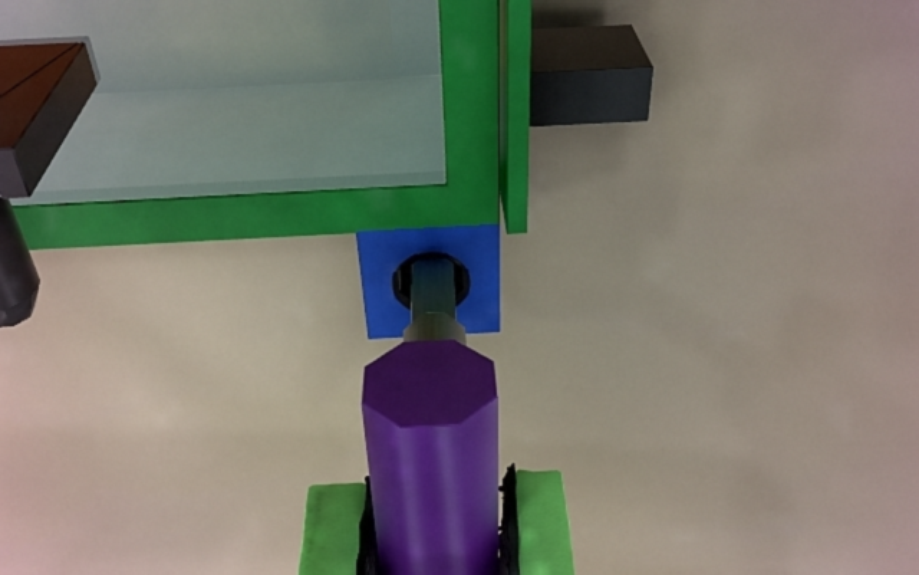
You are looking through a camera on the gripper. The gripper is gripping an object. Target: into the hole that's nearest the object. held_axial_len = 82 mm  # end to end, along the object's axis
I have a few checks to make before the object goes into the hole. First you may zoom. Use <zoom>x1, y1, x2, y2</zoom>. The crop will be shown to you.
<zoom>350, 150, 590, 390</zoom>
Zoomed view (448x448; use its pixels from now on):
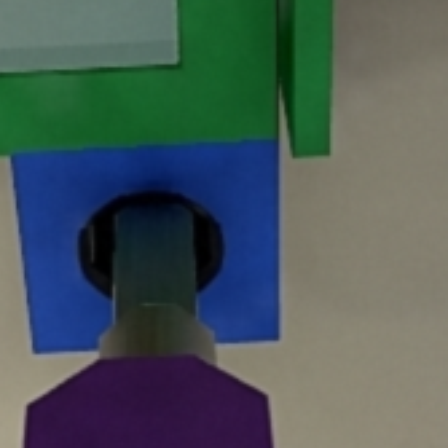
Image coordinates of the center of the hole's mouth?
(151, 250)
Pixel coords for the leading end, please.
(154, 227)
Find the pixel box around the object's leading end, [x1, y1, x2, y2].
[119, 198, 188, 256]
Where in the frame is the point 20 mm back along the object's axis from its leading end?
(157, 341)
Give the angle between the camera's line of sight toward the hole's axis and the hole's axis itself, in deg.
37.1°
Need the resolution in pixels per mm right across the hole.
9.2
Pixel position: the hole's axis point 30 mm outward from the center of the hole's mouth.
(158, 442)
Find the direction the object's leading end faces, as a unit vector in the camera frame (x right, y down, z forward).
[-0.04, -0.56, 0.83]
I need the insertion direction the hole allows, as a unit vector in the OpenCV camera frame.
[-0.05, -0.61, 0.79]
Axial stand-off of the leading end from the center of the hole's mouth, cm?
0.18 cm
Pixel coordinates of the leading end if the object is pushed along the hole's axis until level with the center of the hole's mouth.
(154, 217)
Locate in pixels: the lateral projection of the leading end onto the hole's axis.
(151, 261)
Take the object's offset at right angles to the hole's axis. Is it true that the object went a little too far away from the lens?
No
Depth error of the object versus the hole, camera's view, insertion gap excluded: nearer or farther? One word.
nearer
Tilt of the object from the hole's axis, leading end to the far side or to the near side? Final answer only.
Far side
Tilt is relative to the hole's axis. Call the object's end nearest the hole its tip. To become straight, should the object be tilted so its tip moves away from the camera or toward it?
It should be tilted so its tip moves toward the camera.
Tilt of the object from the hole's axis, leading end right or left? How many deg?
Right, 0.6°
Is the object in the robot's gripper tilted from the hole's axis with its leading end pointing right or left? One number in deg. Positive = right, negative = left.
0.6
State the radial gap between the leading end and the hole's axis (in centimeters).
0.45 cm
